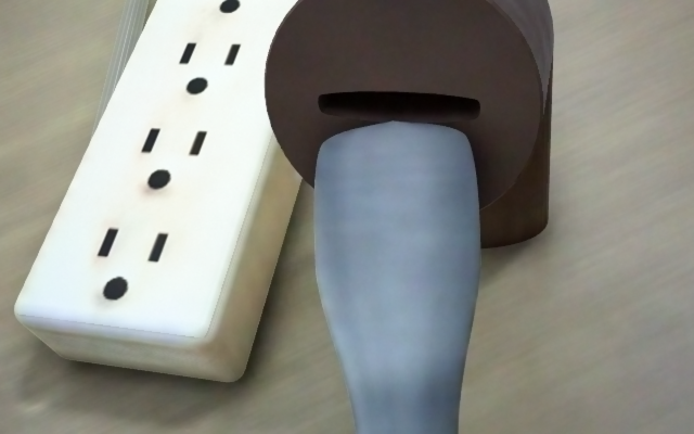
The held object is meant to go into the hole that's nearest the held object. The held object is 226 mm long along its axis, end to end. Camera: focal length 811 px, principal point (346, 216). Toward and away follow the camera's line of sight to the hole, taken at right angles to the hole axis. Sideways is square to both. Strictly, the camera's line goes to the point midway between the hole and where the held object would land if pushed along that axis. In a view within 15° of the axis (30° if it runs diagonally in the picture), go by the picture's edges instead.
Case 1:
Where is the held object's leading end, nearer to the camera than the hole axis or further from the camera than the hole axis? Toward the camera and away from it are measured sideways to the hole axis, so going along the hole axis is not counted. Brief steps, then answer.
Leading end at (394, 125), hole at (397, 108)
Gap along the axis ≈ 2.1 mm
Pushed straight in, it lands at (397, 120)
Its miss has a component of 10.7 px further from the camera
Scale that way ≈ 5.67 px/mm
Offset = 10.7 / 5.67 = 1.9 mm
Answer: Further

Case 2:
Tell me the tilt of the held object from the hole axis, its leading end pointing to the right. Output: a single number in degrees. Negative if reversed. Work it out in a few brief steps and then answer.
Leading end at (394, 125)
50 mm back along its center line: (397, 343)
If it were straight, that would be at (294, 326)
The difference has a component of 97.9 px to the right
At about 9.44 px/mm, that's 97.9 / 9.44 = 10.4 mm
Its rear end leans asin(10.4 / 50) = 12° that way, so its leading end points to the left
Answer: -12
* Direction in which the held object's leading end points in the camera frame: [0.04, -0.55, 0.83]
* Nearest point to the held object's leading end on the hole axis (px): (394, 113)
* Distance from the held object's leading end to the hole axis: 2.1 mm
